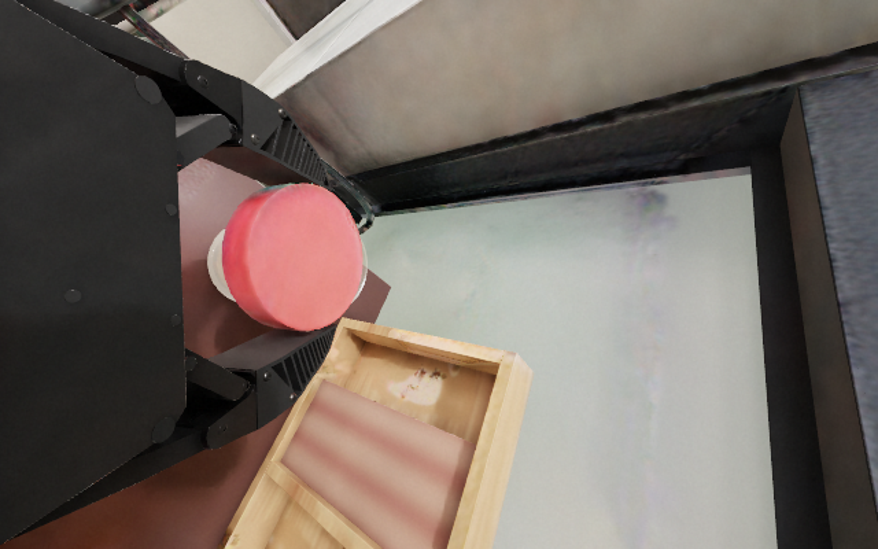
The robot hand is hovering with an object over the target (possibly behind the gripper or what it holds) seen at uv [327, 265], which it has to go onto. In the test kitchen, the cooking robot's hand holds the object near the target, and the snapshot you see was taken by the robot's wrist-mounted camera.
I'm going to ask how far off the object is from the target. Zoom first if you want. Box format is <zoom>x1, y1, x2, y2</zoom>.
<zoom>40, 30, 480, 470</zoom>
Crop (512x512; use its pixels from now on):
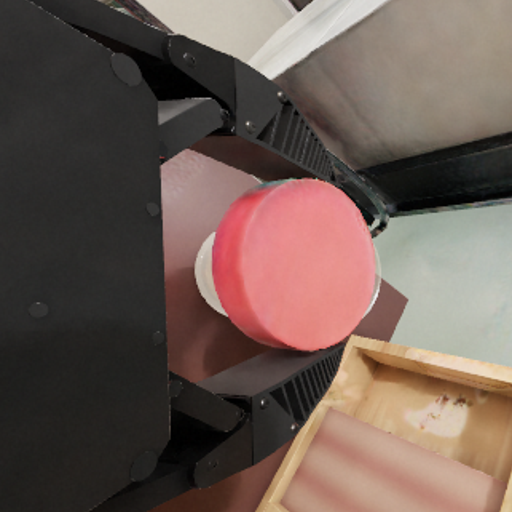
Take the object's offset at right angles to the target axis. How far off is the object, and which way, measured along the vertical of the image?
3.7 mm toward the top
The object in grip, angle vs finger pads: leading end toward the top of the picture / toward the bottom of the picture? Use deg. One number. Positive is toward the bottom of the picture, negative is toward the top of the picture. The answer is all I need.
0
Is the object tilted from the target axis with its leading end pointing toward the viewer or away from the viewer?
toward
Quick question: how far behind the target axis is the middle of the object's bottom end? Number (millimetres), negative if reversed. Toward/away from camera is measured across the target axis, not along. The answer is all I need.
-32.1
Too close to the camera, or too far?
Too close.
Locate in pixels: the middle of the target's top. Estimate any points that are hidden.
x=334, y=273
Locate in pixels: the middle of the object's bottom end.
x=296, y=265
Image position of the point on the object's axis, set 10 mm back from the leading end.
x=313, y=265
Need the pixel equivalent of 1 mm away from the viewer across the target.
1.6
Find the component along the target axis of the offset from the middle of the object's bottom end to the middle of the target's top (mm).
20.5
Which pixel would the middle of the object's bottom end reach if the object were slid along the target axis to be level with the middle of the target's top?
x=274, y=265
